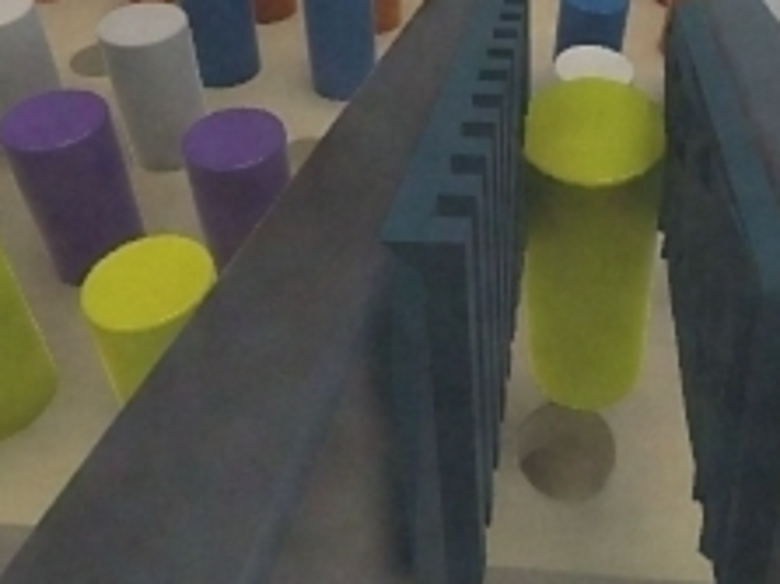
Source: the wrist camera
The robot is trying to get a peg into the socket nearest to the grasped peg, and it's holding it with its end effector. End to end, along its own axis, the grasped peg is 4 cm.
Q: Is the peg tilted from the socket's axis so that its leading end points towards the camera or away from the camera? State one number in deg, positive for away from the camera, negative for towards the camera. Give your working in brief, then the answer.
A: Leading end at [585, 355]
30 mm back along its center line: [590, 198]
If it were straight, that would be at [619, 182]
The difference has a component of 20.1 px towards the camera
At about 6.84 px/mm, that's 20.1 / 6.84 = 2.9 mm
Its top leans asin(2.9 / 30) = 6° that way, so its leading end points away from the camera
Answer: +6

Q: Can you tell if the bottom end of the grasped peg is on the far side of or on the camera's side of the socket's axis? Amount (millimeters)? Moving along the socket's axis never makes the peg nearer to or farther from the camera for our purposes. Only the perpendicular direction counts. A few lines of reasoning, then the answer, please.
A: Leading end at [585, 355], socket at [565, 447]
Gap along the axis ≈ 21.4 mm
Pushed straight in, it lands at [568, 446]
Its miss has a component of 1.3 px away from the camera
Scale that way ≈ 6.87 px/mm
Offset = 1.3 / 6.87 = 0.2 mm
Answer: far side, 0.2 mm

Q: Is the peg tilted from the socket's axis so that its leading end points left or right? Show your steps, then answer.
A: Leading end at [585, 355]
30 mm back along its center line: [590, 198]
If it were straight, that would be at [619, 182]
The difference has a component of 24.9 px left
At about 9.85 px/mm, that's 24.9 / 9.85 = 2.5 mm
Its top leans asin(2.5 / 30) = 5° that way, so its leading end points right
Answer: right

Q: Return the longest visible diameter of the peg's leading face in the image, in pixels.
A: 115 px

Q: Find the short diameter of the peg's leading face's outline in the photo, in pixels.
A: 106 px

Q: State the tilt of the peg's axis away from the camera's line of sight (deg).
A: 30°
